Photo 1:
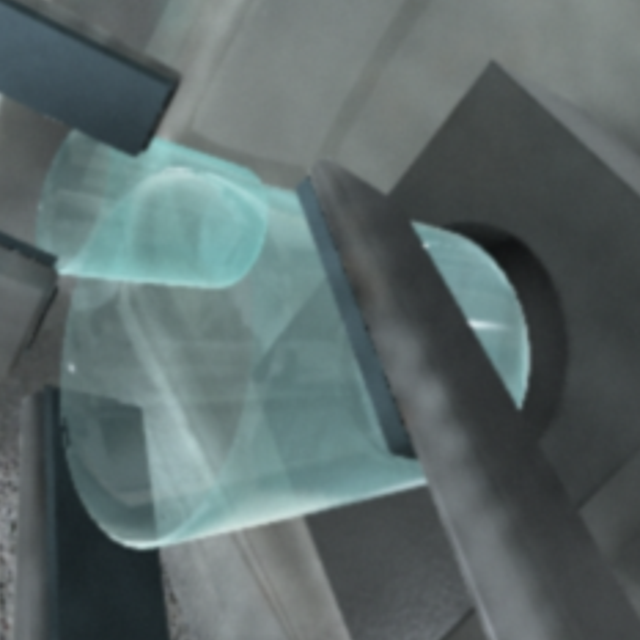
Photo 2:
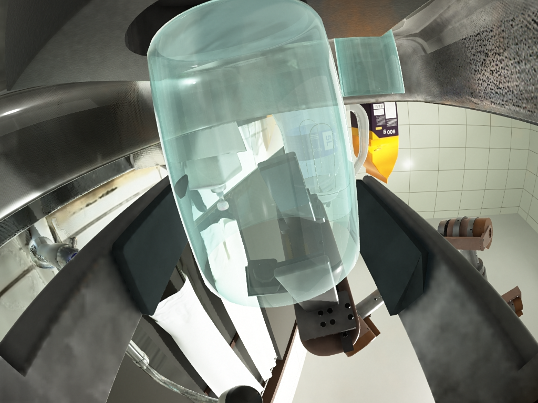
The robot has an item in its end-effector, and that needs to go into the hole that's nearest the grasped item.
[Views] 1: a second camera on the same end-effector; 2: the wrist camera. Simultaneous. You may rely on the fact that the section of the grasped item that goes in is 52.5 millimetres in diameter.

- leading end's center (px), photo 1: (433, 347)
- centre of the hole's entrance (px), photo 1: (459, 341)
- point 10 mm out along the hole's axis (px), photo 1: (429, 338)
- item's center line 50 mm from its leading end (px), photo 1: (253, 344)
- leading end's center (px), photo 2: (233, 34)
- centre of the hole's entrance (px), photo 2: (216, 26)
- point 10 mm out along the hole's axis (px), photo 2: (222, 55)
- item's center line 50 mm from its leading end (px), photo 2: (266, 193)
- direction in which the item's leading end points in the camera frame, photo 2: [-0.19, -0.92, -0.34]
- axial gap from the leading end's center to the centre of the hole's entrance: 4 mm
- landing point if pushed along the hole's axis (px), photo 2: (231, 23)
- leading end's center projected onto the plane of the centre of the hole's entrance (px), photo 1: (444, 349)

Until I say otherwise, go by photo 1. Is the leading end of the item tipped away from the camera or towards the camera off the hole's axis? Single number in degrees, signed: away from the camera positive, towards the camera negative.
1.5

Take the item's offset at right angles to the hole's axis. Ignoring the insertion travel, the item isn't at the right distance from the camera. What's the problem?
It's too far from the camera.

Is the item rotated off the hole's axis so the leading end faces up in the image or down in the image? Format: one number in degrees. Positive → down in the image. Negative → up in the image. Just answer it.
-2.7

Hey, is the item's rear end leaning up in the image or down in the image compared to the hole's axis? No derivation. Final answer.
down
